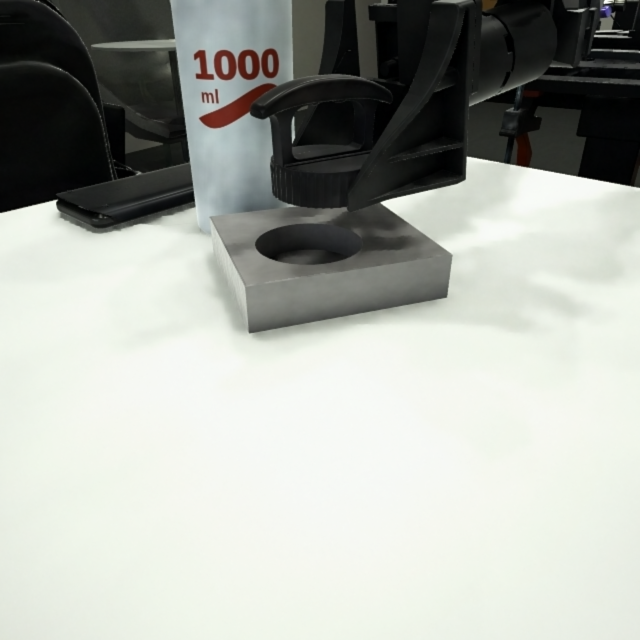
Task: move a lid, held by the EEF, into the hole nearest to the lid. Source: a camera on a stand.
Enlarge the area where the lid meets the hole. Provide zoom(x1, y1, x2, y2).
zoom(190, 10, 470, 290)
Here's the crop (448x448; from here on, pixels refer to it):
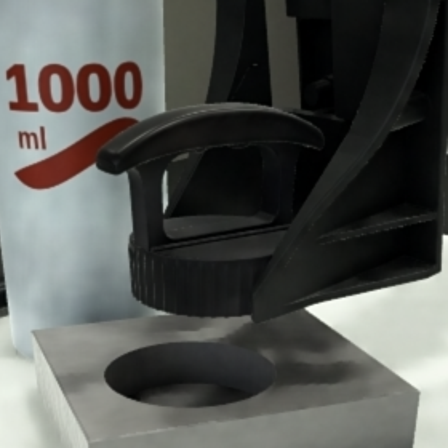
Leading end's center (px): [215, 290]
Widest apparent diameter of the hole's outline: 172 px
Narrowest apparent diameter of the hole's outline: 66 px
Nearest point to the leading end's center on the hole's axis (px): [189, 291]
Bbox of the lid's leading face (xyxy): [131, 266, 297, 318]
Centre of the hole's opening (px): [190, 371]
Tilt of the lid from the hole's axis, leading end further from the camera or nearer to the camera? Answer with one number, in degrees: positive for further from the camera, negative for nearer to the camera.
1
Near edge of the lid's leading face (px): [216, 318]
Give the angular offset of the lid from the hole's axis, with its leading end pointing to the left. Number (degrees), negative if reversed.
0
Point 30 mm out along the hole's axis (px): [189, 303]
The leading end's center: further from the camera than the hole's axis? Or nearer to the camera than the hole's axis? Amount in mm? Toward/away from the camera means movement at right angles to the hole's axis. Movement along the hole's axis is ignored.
Further, 1.8 mm
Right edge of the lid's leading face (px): [298, 289]
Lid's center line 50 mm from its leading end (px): [215, 161]
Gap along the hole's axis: 34.8 mm
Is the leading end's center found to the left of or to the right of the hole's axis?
Right
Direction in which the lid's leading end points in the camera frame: [0.00, 0.86, 0.52]
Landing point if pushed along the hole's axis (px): [215, 369]
